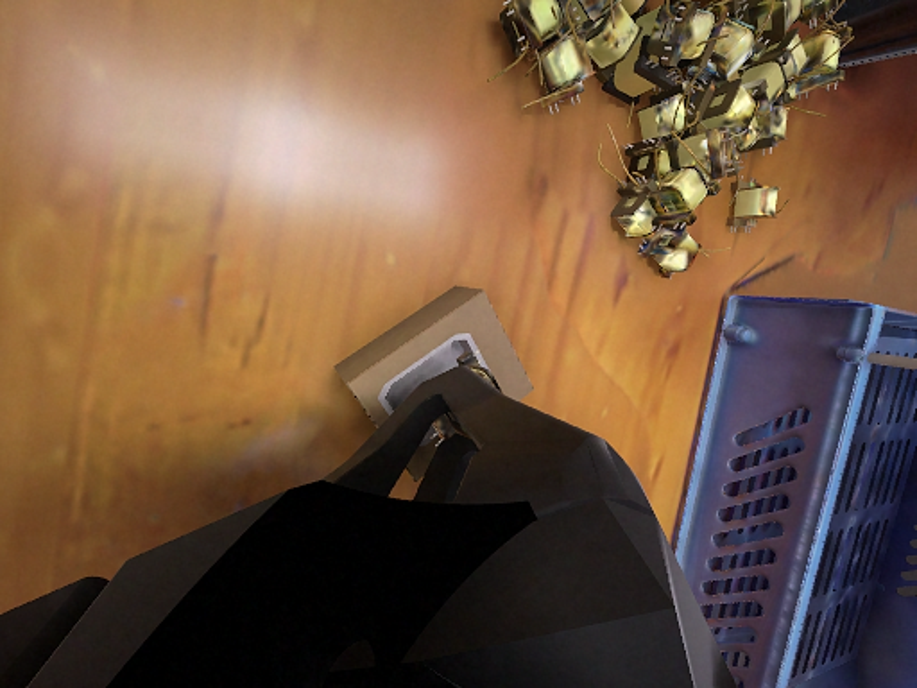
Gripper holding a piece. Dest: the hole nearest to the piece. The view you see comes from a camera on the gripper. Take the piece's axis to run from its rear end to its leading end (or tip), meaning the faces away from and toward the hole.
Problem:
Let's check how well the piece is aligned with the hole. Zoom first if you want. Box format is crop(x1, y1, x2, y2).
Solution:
crop(320, 280, 520, 480)
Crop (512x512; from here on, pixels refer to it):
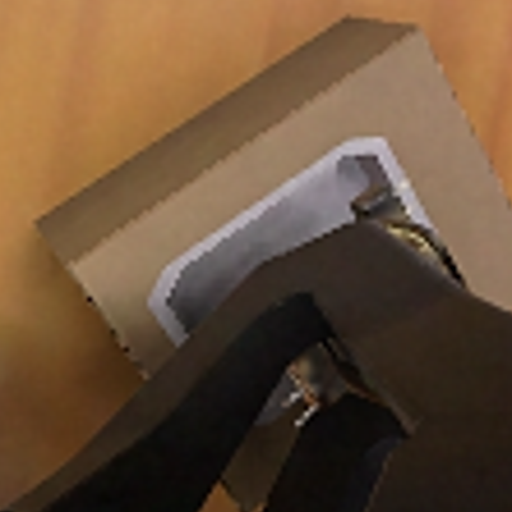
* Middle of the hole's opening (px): [309, 282]
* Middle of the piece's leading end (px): [344, 298]
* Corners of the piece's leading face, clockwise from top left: [216, 314], [389, 167], [456, 283], [297, 432]
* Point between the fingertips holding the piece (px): [355, 306]
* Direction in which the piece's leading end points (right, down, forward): [-0.54, -0.07, 0.84]
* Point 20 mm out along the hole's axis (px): [380, 333]
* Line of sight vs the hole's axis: 28°
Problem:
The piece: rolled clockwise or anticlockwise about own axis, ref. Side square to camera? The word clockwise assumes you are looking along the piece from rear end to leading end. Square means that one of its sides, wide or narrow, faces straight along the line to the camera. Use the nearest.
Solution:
Clockwise
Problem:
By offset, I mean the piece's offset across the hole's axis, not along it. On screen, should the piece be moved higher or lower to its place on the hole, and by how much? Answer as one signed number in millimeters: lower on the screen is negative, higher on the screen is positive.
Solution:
-2.3 mm
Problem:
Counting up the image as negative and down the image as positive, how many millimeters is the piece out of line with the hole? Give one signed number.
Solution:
-2.3 mm
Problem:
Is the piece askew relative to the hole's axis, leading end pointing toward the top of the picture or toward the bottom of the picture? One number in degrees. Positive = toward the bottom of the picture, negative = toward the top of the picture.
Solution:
+5
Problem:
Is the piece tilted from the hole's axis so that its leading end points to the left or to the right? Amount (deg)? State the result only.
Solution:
Left, 8°
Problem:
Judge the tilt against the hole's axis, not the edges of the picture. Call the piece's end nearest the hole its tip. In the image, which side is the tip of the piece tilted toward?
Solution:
Left
